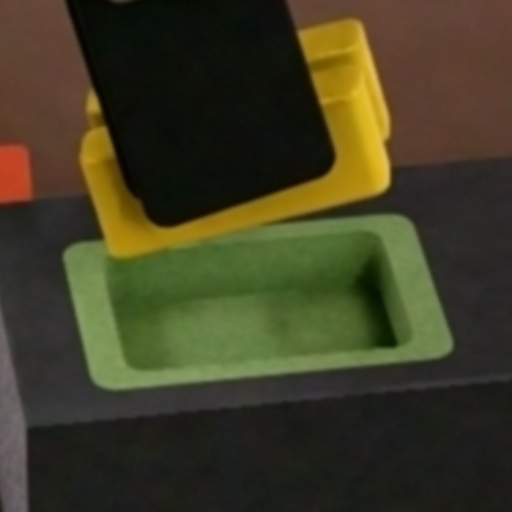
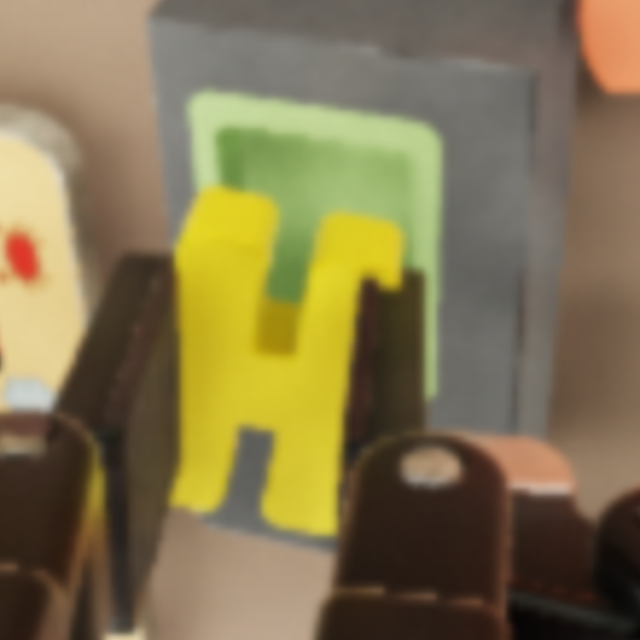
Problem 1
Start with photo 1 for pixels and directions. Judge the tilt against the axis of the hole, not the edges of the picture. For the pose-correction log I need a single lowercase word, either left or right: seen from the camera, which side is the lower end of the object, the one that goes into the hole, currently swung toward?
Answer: right
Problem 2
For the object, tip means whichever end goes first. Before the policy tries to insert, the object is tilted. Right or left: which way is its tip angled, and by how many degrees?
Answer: Right, 16 degrees
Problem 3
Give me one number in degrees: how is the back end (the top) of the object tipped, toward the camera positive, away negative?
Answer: -10°
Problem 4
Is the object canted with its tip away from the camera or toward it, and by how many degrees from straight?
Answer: Tip toward the camera, 10°
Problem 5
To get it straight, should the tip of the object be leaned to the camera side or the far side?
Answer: Lean it 10° to the far side.
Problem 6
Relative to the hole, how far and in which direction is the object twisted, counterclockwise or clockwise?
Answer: It's twisted 9° clockwise.
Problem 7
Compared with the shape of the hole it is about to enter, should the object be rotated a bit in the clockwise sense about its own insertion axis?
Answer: No
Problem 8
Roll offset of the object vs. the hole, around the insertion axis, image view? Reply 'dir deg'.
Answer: cw 9
